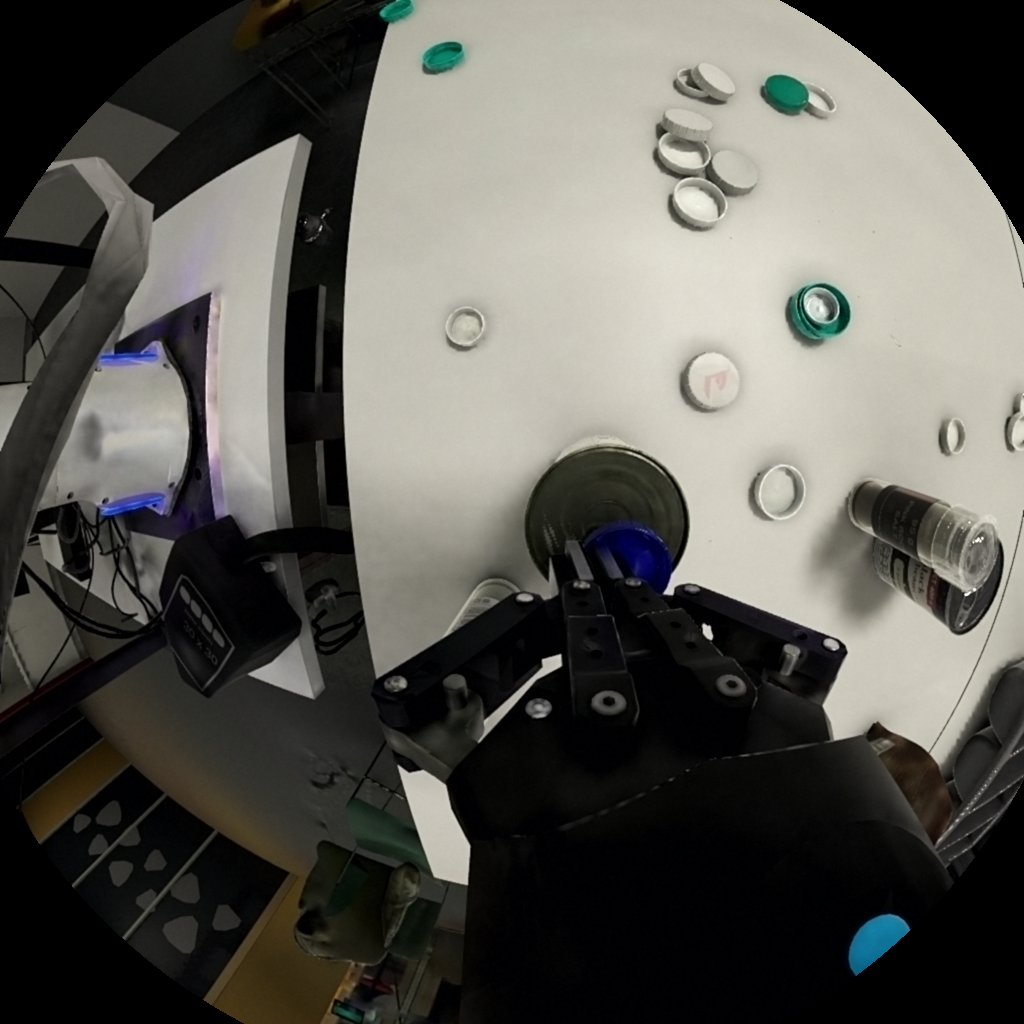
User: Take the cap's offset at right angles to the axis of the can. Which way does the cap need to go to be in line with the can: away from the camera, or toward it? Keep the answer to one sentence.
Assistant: It needs to go toward the camera.
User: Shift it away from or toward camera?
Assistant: Toward
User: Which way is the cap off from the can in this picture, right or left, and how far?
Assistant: Right, 4.0 mm
